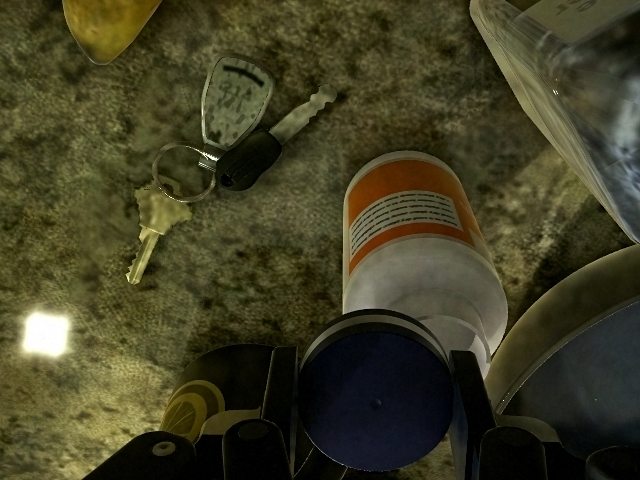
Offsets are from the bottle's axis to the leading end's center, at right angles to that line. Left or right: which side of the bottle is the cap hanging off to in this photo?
left
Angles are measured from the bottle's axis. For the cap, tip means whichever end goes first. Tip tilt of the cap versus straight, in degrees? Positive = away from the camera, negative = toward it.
+12°
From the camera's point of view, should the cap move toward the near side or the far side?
Toward the far side.
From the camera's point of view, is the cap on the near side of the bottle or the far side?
The near side.
